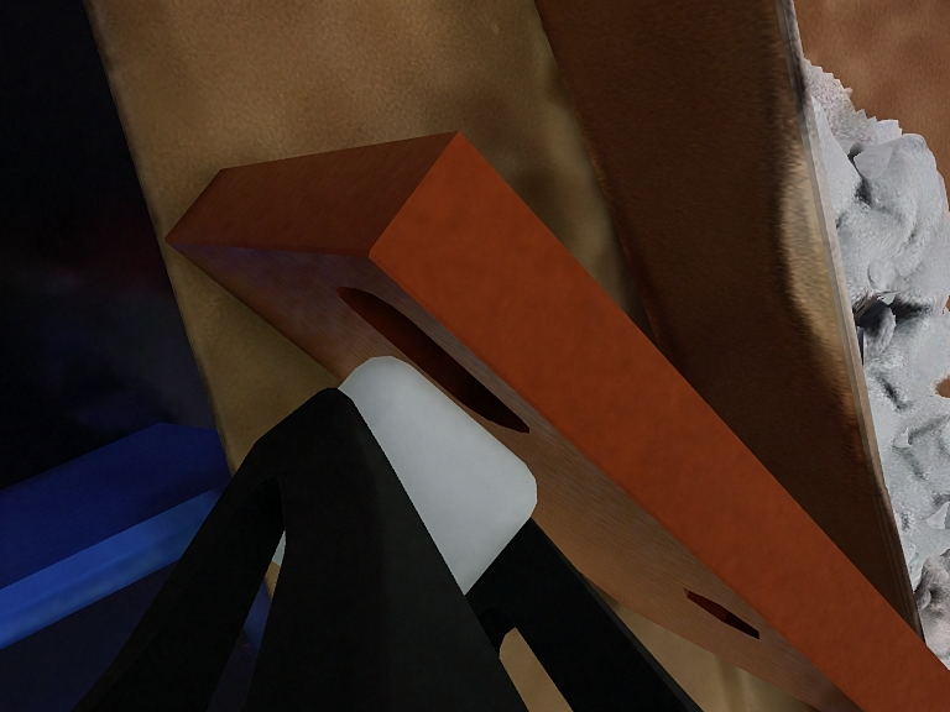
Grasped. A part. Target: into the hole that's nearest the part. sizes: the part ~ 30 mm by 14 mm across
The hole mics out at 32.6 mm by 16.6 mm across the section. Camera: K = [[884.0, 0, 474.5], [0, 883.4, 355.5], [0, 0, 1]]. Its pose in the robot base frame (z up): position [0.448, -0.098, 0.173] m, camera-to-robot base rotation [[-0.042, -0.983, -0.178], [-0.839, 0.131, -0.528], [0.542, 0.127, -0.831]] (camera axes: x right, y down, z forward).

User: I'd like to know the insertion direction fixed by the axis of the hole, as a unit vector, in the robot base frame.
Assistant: [0.72, -0.69, 0.00]
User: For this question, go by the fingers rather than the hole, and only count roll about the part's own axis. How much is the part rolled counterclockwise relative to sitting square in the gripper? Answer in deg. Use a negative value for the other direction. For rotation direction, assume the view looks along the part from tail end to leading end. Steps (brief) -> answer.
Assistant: Across its leading end, its midline runs from (391, 349) to (538, 475)
Square in the fingers, that would run from (399, 354) to (527, 467)
So it's rolled about 16° counterclockwise
So: 16
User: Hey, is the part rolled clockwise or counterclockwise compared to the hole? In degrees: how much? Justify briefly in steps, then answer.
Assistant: Across its leading end, its midline runs from (391, 349) to (538, 475)
Matched to the hole, that would run from (399, 355) to (527, 466)
So it's rolled about 17° counterclockwise
So: 17 degrees counterclockwise
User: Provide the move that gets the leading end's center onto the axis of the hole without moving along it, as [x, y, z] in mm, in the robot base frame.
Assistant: [4.3, 4.5, -4.0]
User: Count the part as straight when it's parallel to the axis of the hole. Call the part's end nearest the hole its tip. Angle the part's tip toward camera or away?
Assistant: away
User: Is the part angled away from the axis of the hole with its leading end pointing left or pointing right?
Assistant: Right
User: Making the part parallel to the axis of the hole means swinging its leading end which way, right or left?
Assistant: Left
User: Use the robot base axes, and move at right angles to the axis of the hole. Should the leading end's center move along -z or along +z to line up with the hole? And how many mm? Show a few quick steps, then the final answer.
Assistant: Move right ≈ -7.3 mm, along [-0.59, -0.62, 0.52]
Move farther from the camera ≈ 0.2 mm, along [-0.36, -0.38, -0.86]
z: -7.3 × 0.52 + 0.2 × -0.86 = -4.0 mm
So: 4.0 mm -z
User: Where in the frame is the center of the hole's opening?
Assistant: (435, 363)
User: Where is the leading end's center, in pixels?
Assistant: (467, 414)
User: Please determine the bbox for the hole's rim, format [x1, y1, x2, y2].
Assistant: [336, 286, 529, 432]
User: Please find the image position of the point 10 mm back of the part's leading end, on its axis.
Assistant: (418, 472)
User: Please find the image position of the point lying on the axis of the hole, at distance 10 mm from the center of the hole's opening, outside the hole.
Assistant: (392, 424)
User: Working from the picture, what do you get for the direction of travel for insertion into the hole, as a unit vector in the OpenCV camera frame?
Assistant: [0.55, -0.80, 0.24]
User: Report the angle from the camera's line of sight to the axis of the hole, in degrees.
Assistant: 78
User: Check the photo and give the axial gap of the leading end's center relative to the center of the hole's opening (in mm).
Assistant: 3.3
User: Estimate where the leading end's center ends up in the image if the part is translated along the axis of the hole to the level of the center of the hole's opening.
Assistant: (480, 393)
